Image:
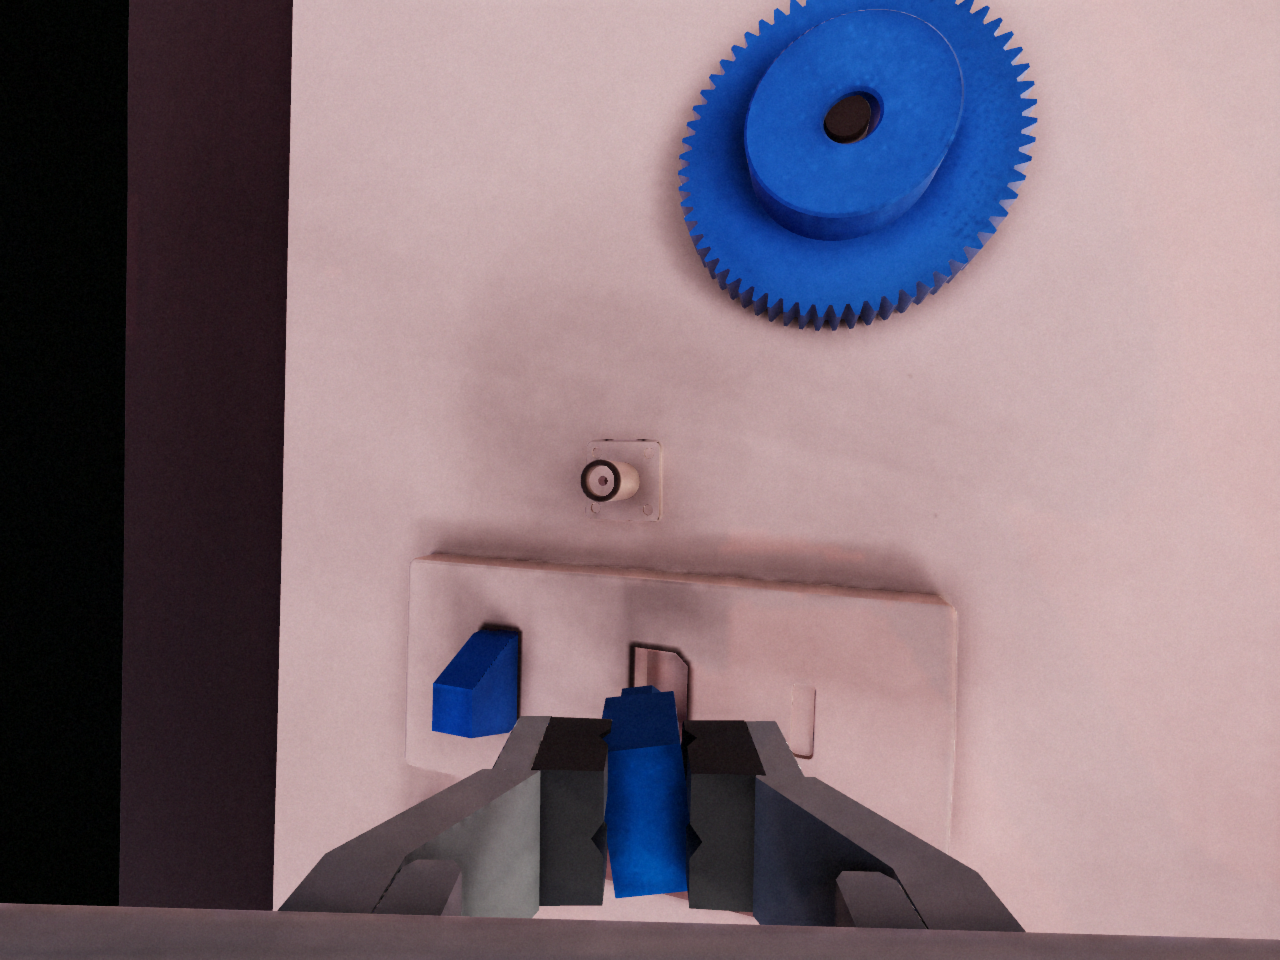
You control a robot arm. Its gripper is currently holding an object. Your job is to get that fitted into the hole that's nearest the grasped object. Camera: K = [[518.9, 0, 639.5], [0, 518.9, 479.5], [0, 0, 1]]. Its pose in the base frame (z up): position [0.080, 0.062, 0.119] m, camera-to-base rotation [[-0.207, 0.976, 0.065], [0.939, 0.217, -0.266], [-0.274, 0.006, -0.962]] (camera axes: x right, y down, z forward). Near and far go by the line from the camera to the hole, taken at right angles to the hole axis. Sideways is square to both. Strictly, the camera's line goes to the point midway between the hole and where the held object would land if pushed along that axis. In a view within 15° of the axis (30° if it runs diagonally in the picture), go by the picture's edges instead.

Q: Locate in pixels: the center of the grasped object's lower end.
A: [648, 729]
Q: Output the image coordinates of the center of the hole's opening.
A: [659, 698]
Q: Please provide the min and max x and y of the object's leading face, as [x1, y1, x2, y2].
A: [621, 685, 672, 774]
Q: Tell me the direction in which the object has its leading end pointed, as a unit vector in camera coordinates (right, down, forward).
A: [0.02, -0.03, 1.00]
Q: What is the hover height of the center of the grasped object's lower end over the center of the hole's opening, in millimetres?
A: 9.5 mm
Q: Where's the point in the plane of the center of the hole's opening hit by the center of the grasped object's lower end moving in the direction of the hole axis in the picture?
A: [660, 707]
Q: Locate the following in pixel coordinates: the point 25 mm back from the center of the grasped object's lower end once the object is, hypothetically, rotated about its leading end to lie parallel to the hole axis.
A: [602, 811]
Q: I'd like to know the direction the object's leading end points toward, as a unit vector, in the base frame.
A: [0.03, -0.25, -0.97]
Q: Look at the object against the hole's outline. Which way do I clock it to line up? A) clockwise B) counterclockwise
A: A
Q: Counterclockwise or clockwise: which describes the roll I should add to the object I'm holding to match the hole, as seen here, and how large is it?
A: Clockwise, 8.6°.
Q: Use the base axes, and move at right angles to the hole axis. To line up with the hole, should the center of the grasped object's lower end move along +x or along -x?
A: -x
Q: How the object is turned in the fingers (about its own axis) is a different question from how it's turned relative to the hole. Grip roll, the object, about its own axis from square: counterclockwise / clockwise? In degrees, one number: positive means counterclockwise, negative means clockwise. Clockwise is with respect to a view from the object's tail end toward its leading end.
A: 8.1
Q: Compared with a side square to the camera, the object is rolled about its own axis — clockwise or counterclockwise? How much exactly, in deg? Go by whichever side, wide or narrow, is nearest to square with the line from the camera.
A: counterclockwise, 7.9 deg
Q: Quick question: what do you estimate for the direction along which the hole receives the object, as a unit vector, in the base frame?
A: [0.00, 0.00, -1.00]
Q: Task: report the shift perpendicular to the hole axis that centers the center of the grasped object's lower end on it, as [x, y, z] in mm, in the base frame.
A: [-1.7, -0.5, 0.0]
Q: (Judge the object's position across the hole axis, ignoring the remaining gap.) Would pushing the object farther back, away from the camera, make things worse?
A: Yes
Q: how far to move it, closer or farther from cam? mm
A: closer, 1.5 mm
